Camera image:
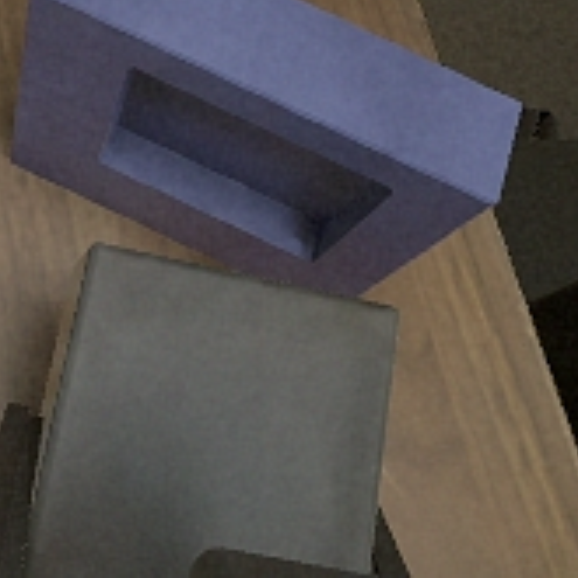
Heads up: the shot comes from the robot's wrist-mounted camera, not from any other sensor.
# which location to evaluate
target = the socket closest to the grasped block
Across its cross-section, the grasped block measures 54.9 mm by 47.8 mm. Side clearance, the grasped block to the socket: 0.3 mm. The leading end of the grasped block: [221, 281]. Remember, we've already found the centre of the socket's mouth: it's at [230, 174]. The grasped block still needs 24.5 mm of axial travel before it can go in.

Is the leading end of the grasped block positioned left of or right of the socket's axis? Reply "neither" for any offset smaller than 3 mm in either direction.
Right
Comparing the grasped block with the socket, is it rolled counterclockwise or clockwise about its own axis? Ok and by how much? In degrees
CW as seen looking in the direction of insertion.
1.6° clockwise
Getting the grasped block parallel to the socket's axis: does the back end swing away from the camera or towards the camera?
Towards
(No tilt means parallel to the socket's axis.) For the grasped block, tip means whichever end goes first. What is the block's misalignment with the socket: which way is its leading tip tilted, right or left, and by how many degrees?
Left, 12.0 degrees
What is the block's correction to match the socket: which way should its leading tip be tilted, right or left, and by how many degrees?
Right, 12.0 degrees
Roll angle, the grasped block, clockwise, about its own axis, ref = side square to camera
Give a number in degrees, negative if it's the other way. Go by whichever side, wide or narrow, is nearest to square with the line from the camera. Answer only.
11.3
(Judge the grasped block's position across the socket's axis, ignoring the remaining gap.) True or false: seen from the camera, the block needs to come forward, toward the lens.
False
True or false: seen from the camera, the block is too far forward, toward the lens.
True
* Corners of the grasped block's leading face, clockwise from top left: [91, 239], [404, 307], [318, 313], [74, 260]
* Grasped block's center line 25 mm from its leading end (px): [197, 417]
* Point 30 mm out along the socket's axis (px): [177, 302]
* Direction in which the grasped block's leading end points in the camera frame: [0.19, -0.94, 0.29]
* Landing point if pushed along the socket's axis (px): [263, 175]
